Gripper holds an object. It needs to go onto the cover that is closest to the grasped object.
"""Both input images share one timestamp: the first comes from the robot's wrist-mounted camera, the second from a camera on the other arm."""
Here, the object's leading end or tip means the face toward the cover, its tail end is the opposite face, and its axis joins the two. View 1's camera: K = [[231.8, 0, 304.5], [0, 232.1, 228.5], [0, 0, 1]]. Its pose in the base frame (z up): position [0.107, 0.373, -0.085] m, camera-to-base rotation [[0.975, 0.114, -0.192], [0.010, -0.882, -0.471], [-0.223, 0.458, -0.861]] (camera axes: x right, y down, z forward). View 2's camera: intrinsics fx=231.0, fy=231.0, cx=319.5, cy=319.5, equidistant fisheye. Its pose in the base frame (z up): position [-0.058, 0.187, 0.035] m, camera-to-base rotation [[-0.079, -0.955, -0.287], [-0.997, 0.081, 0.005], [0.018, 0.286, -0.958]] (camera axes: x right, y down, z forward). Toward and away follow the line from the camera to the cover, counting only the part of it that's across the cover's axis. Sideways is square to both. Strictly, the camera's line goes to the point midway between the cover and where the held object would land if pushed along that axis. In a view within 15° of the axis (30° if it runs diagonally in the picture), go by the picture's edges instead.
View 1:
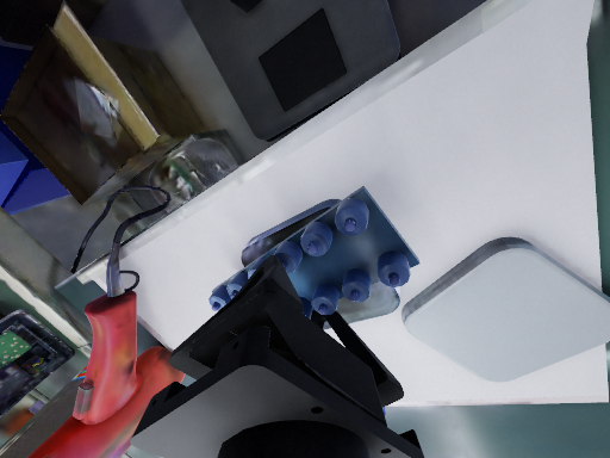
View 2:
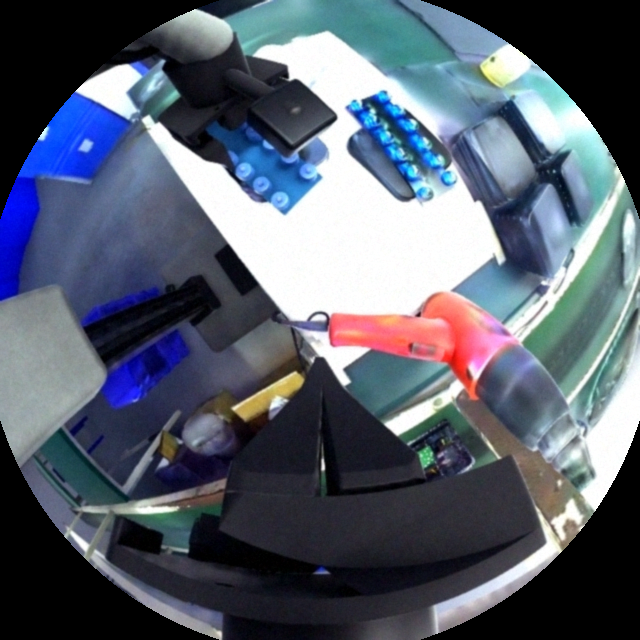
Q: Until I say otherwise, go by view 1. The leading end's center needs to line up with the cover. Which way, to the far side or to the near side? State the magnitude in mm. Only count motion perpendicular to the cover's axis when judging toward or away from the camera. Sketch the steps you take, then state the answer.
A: View 1: leading end at (298, 275), cover at (316, 281)
View 2: leading end at (252, 155), cover at (269, 149)
Let g be the gap along the axis, d the offset away from view 1's camera, and s the offset to the right in view 1
s ≈ -16.4 mm
In view 1 it looks -0.1 mm out along the axis: 0.66 g + 0.75 d + 0.04 s = -0.1
In view 2 it looks 1.7 mm out along the axis: 0.47 g - 0.46 d + 0.75 s = 1.7
Solving: g = 16.4 mm, d = -13.7 mm
=> far side, 13.7 mm

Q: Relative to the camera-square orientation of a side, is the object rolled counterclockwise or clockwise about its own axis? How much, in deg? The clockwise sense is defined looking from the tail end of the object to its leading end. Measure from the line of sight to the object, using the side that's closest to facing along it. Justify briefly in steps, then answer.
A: Across its leading end, its midline runs from (272, 247) to (322, 301)
Square to the camera, that would run from (263, 259) to (333, 291)
So it's rolled about 29° clockwise
=> clockwise, 29°

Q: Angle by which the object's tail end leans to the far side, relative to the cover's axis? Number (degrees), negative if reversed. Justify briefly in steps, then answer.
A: If it were straight, the object would be seen about 42° from end-on
It's seen about 43° from end-on
Its tail end leans 43 - 42 = 1° to the far side, so its leading end points to the near side
=> 1

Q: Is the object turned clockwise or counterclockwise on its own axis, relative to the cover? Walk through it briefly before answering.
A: Across its leading end, its midline runs from (272, 247) to (322, 301)
Matched to the cover, that would run from (276, 245) to (317, 303)
So it's rolled about 8° counterclockwise
=> counterclockwise

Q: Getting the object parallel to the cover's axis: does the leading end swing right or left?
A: left
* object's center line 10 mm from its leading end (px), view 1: (294, 283)
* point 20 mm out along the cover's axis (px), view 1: (312, 297)
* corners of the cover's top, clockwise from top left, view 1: (232, 254), (343, 198), (408, 310), (299, 337)
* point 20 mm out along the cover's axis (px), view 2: (265, 142)
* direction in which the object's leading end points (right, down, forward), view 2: [-0.03, -0.32, 0.95]
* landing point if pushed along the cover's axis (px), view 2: (256, 160)
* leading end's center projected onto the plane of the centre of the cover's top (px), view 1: (302, 263)

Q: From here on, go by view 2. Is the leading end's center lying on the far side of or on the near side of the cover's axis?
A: near side
